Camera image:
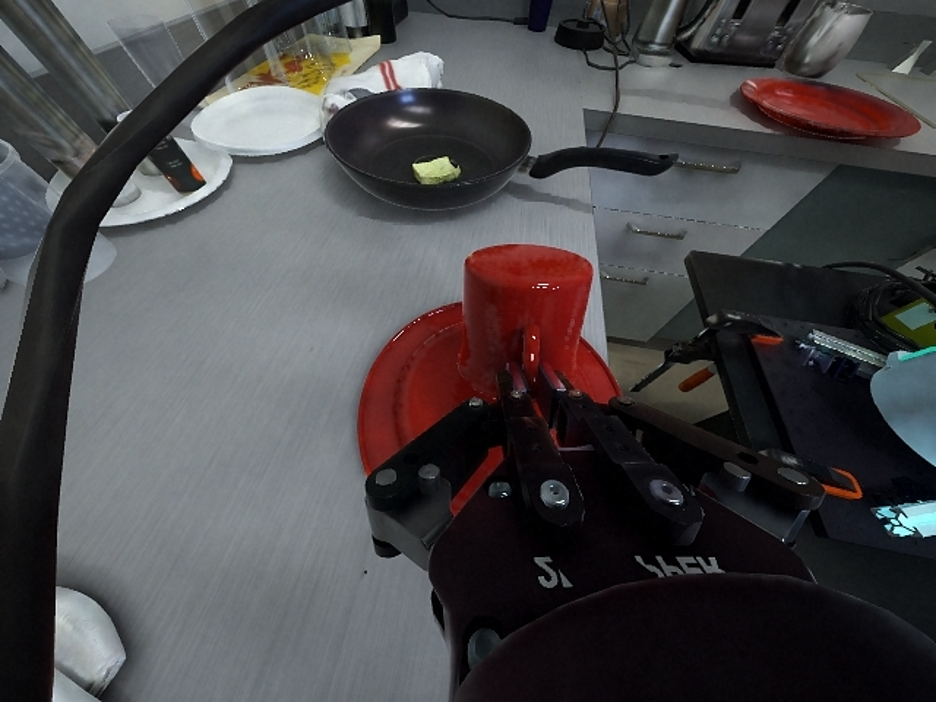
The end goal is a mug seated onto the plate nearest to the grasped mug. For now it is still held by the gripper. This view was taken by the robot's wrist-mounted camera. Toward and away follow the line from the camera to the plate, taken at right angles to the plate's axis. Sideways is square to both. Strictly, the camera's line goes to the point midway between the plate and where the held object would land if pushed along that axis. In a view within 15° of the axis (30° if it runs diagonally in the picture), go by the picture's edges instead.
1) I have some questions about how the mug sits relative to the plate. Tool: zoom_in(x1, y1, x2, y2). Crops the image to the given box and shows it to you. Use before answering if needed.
zoom_in(300, 210, 650, 560)
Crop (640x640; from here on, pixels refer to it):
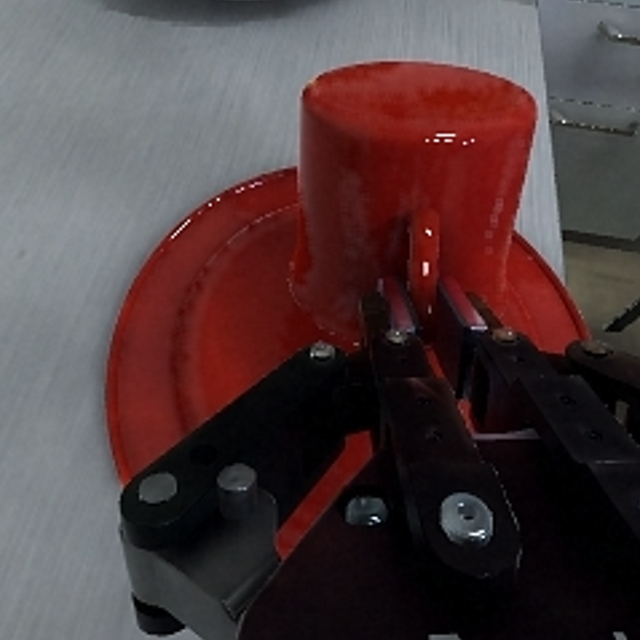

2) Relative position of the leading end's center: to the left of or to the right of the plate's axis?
Right

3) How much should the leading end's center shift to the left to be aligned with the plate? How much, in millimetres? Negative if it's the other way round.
4.4

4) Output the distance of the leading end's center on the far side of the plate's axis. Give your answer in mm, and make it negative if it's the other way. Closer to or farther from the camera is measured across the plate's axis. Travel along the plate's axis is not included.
13.1

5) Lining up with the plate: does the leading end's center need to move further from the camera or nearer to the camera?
Nearer

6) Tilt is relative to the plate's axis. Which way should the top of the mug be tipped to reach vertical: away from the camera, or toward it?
toward

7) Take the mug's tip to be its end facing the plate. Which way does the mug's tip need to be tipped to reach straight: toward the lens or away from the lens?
Away from the lens, by 23°.

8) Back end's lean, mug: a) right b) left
b

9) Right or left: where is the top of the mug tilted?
left

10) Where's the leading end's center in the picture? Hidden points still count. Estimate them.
[394, 278]

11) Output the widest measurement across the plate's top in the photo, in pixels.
293 px

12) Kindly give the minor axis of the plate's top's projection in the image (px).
269 px

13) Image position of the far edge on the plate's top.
[403, 229]

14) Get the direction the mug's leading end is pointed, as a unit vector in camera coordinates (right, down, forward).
[0.00, 0.82, 0.57]

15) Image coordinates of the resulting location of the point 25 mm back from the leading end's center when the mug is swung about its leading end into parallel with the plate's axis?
[406, 248]
